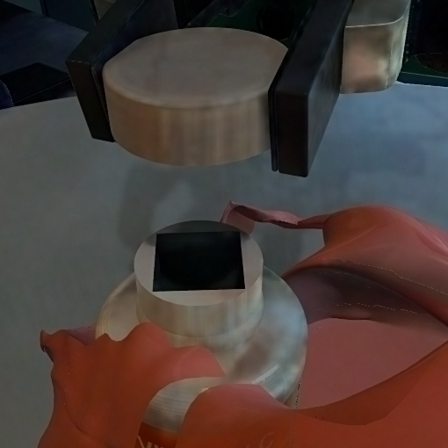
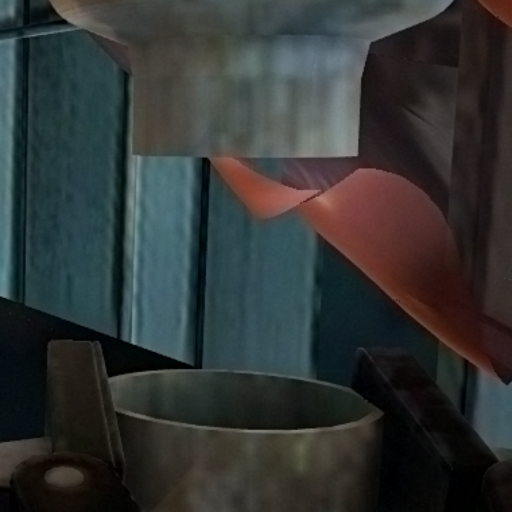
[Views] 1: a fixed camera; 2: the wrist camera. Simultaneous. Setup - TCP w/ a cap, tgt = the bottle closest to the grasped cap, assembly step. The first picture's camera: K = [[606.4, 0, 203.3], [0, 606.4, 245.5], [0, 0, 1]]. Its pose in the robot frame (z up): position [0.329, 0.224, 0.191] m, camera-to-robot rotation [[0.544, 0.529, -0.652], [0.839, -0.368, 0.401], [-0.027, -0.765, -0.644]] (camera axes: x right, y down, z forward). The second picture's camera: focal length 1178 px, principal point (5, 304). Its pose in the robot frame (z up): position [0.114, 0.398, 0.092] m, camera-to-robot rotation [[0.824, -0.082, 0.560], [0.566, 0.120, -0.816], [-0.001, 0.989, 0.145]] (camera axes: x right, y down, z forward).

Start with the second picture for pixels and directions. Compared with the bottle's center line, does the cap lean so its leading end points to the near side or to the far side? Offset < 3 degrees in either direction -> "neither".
neither
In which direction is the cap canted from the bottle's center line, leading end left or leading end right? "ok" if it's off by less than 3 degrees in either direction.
ok
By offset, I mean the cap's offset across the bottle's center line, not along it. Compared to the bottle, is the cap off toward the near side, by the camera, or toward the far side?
Toward the near side, 9.6 mm.
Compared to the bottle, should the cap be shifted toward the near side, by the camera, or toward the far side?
Toward the far side, 9.6 mm.
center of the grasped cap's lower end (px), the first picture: (201, 118)
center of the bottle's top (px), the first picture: (198, 259)
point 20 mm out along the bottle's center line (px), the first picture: (195, 190)
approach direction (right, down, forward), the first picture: [0.03, 0.76, 0.64]
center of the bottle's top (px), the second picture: (243, 155)
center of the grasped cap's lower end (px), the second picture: (233, 397)
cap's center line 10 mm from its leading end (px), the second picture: (230, 468)
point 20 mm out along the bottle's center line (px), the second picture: (238, 296)
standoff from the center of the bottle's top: 32.5 mm
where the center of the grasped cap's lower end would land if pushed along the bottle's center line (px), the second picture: (240, 156)
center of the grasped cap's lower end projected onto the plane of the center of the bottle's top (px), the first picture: (205, 234)
